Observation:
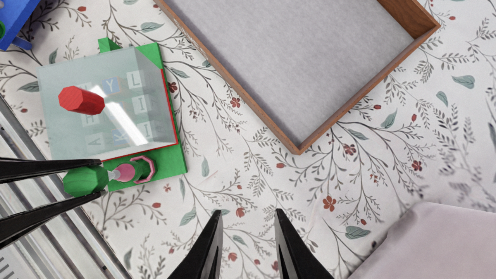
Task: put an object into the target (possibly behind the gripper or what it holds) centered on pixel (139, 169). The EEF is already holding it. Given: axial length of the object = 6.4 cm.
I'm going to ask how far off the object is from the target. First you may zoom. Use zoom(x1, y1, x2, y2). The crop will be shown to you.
zoom(40, 99, 220, 279)
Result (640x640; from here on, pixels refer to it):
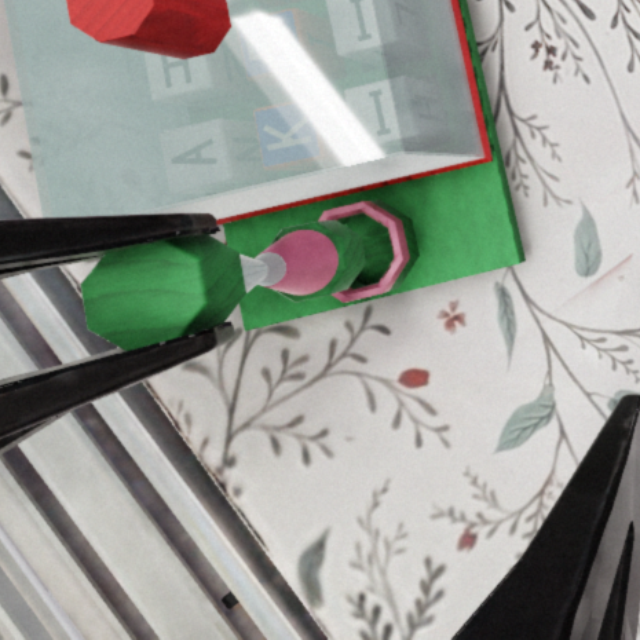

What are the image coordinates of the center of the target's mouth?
[352, 251]

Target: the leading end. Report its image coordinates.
[327, 257]

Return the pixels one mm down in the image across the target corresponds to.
3.0

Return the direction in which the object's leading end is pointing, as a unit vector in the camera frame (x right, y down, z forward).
[-0.14, 0.08, 0.99]

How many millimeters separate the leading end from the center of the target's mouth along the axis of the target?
15 mm

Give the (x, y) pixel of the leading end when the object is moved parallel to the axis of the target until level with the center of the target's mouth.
[359, 250]

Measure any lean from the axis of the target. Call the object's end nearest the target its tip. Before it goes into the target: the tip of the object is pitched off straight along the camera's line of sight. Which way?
Away from the lens

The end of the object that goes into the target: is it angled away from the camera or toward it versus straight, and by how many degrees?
Away from the camera, 8°

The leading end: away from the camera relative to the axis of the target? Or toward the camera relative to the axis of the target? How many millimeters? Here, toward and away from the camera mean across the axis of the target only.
2 mm toward

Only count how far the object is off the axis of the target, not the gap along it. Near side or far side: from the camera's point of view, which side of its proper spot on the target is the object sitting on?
Near side

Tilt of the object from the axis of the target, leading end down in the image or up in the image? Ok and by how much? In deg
1 degree down

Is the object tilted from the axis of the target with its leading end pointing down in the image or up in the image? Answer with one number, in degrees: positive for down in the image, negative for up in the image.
1
